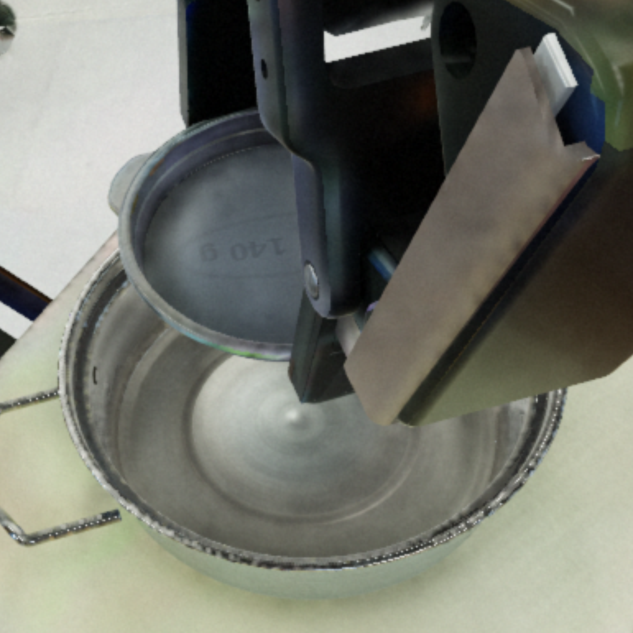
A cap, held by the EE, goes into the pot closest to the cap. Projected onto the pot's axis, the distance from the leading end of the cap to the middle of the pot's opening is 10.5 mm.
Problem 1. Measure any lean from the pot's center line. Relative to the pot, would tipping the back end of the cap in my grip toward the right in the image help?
No
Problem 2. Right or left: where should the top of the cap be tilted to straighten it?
left
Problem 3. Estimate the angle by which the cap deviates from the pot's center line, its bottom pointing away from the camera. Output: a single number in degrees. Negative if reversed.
4
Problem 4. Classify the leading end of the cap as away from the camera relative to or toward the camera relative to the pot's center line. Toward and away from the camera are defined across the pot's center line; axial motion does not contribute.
Away
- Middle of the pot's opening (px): [296, 341]
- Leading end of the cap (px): [282, 244]
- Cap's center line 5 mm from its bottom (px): [282, 228]
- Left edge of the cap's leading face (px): [140, 247]
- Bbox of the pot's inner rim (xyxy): [65, 181, 556, 558]
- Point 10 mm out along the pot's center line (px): [295, 309]
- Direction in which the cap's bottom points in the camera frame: [0.14, 0.54, 0.83]
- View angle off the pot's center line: 38 degrees
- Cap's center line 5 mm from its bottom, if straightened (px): [281, 227]
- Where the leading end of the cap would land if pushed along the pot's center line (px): [283, 279]
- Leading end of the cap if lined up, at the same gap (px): [295, 307]
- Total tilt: 5 degrees
